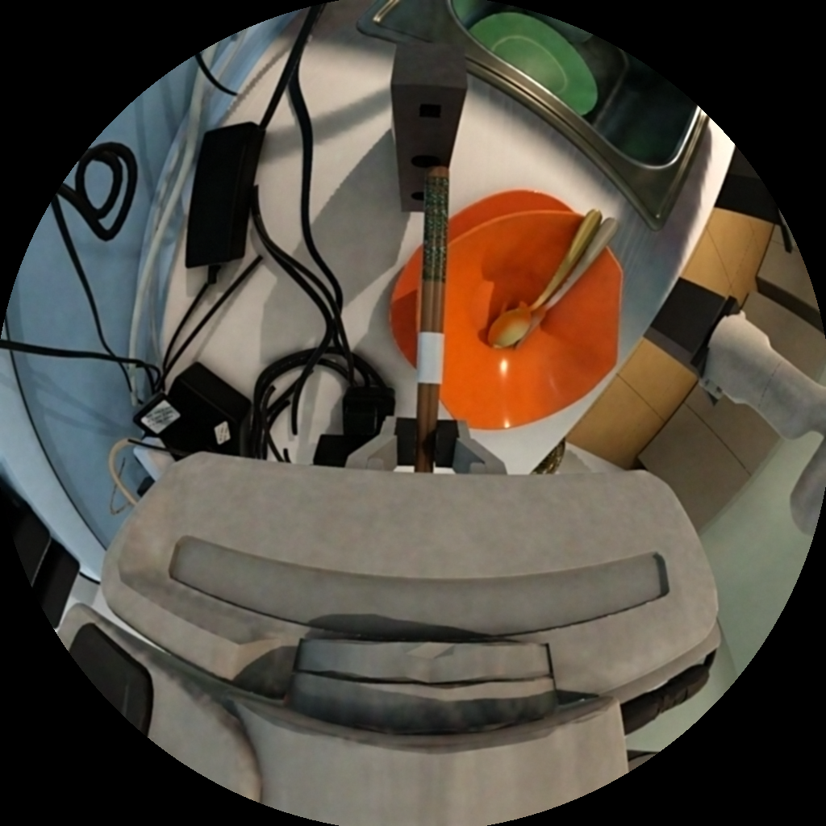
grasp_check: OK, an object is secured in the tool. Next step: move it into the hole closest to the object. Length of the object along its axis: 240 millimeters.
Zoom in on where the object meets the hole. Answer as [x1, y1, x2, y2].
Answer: [410, 110, 530, 230]
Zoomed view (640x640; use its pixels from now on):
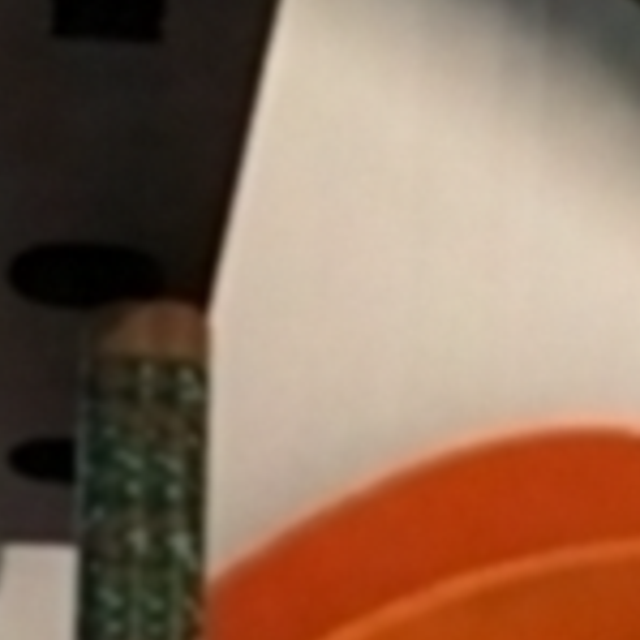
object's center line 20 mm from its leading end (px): (144, 460)
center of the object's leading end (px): (148, 325)
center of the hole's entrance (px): (86, 277)
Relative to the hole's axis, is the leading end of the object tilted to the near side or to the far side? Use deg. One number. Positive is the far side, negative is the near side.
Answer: 7
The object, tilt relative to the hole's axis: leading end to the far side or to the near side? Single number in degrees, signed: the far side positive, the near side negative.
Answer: 7
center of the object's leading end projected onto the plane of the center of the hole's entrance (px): (149, 288)
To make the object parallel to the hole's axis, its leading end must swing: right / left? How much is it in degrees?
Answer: 0°
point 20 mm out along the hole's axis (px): (80, 420)
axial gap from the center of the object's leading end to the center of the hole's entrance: 5 mm
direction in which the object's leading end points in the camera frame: [0.05, -0.99, -0.10]
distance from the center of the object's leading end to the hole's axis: 7 mm
